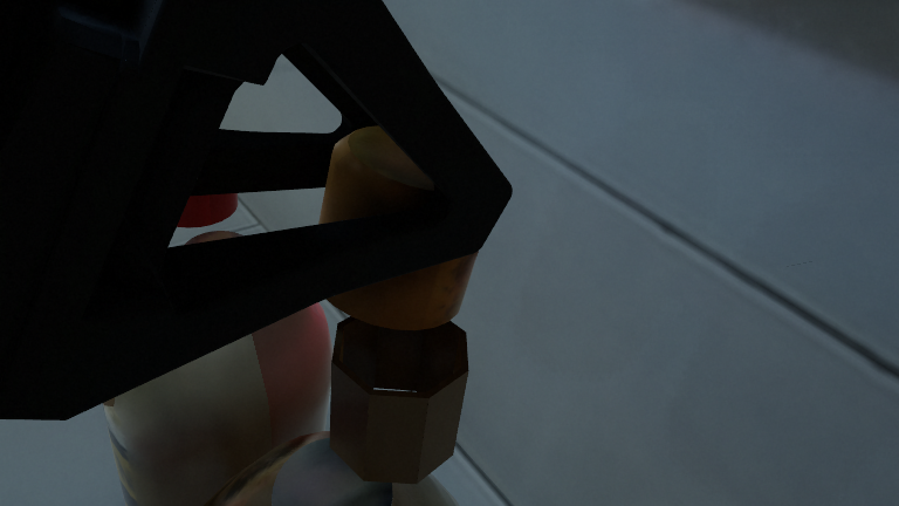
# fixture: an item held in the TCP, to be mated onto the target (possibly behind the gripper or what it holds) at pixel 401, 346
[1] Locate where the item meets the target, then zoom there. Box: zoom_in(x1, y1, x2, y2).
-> zoom_in(200, 80, 610, 490)
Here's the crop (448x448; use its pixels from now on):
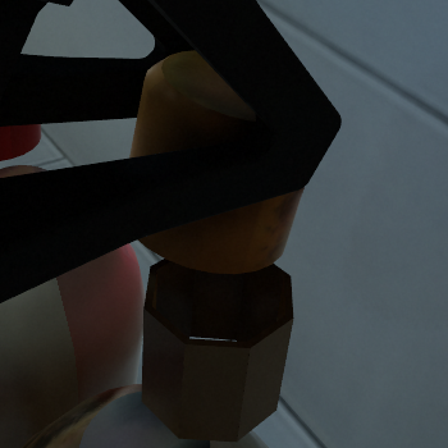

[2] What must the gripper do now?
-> Tilt the item's top 9.6° to the left and 6.1° toward the viewer, pivoting on its leading end. Move the item 4.0 mm to the right and 15.5 mm toward the viewer. Then push it straight on.
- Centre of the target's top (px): [220, 291]
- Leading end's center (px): [205, 219]
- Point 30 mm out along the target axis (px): [234, 155]
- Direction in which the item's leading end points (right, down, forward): [-0.28, 0.83, 0.48]
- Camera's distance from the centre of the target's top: 14.1 cm
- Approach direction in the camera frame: [-0.11, 0.80, 0.58]
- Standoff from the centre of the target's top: 4.1 mm
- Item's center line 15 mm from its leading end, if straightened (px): [210, 155]
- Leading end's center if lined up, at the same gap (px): [222, 275]
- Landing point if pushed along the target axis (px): [204, 235]
